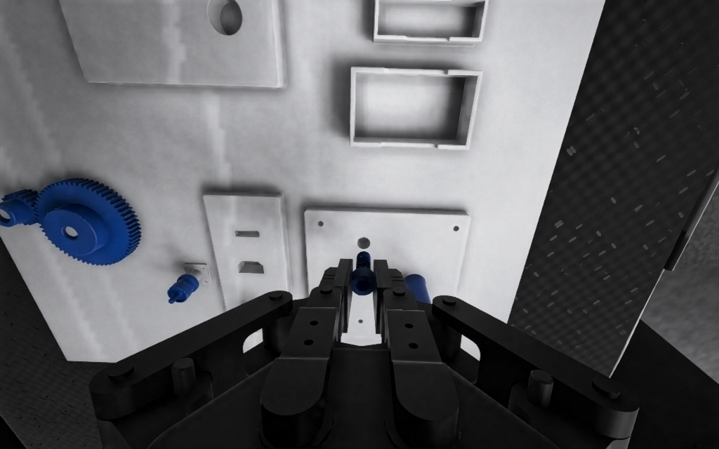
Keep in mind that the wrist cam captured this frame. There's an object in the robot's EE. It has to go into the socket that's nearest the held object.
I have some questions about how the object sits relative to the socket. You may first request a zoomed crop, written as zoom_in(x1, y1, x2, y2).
zoom_in(300, 210, 400, 310)
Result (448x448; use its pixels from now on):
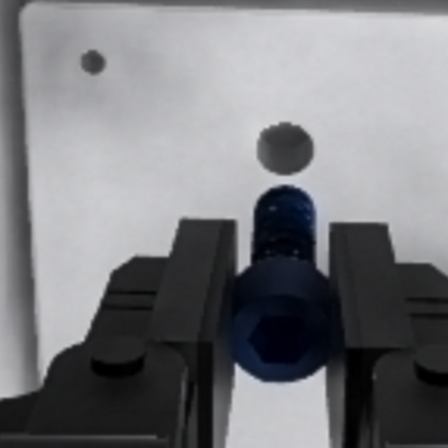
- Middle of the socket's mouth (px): [284, 149]
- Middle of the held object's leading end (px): [284, 210]
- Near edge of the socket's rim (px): [285, 123]
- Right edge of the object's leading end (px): [315, 211]
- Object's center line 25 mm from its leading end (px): [281, 323]
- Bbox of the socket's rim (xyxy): [255, 123, 313, 175]
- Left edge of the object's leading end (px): [253, 209]
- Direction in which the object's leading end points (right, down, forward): [0.03, -0.43, 0.90]
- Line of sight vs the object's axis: 32°
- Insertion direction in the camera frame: [0.02, -0.41, 0.91]
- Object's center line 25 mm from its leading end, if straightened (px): [282, 320]
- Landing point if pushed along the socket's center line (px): [286, 124]
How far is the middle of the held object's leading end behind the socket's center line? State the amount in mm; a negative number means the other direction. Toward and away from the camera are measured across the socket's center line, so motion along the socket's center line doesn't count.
-4.4
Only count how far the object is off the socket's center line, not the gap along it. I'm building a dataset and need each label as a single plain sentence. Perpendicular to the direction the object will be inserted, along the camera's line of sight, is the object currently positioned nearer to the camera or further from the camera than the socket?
It is positioned nearer to the camera.
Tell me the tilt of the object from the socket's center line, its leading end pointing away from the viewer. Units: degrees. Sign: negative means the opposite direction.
-1
